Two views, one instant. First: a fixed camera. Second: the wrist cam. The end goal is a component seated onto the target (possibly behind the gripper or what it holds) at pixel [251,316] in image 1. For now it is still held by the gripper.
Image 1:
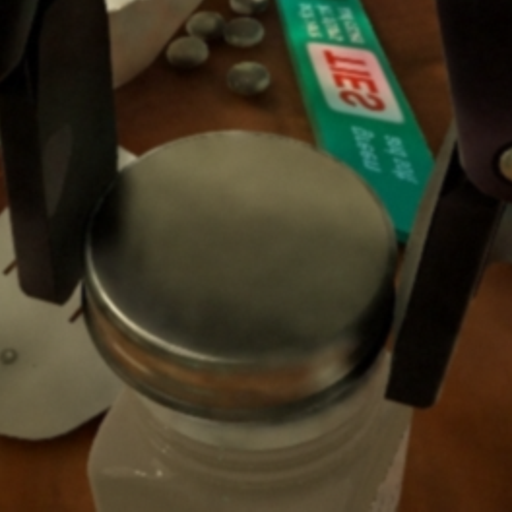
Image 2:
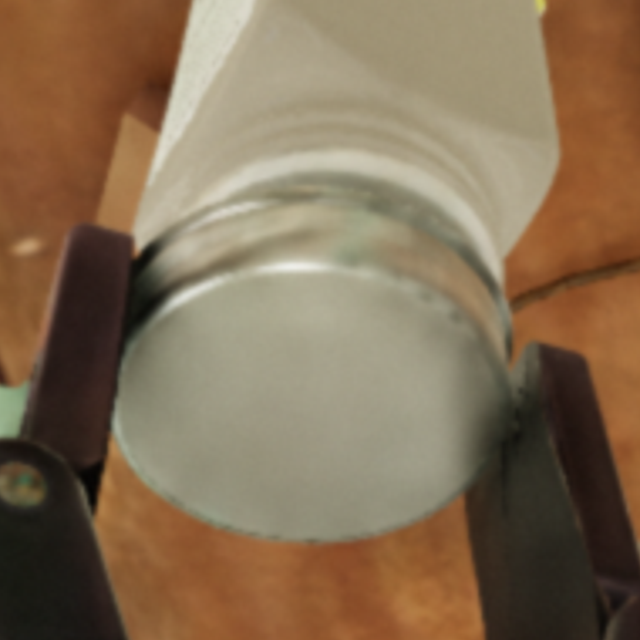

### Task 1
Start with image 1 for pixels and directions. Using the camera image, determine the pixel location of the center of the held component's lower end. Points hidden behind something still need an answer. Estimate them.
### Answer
[237, 285]
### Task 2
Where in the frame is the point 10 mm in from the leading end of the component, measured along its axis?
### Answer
[238, 239]
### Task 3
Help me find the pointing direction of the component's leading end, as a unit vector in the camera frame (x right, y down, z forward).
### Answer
[0.02, 0.72, 0.70]
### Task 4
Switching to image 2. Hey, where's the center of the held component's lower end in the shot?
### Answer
[309, 342]
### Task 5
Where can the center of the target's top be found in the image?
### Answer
[329, 315]
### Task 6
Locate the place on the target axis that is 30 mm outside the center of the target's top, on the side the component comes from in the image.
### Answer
[312, 495]
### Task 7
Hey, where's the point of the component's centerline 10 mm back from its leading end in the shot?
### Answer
[307, 407]
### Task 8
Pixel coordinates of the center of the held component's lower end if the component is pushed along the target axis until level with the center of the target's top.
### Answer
[312, 310]
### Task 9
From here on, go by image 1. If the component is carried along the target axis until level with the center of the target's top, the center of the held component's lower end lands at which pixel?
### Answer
[238, 314]
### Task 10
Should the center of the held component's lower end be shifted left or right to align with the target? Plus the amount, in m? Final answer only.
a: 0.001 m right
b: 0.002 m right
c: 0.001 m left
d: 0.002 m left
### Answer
b
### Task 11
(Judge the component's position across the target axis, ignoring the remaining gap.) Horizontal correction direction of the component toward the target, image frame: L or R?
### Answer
R
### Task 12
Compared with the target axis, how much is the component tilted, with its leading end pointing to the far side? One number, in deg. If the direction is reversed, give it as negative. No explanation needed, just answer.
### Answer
6
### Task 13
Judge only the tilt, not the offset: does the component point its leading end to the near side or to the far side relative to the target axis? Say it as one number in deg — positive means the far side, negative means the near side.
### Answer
6
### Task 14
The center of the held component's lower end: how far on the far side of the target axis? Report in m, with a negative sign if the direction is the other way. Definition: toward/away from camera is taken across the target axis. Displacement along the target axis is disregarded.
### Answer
0.001
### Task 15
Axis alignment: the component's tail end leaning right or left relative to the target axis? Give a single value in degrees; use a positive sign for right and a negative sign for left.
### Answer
3
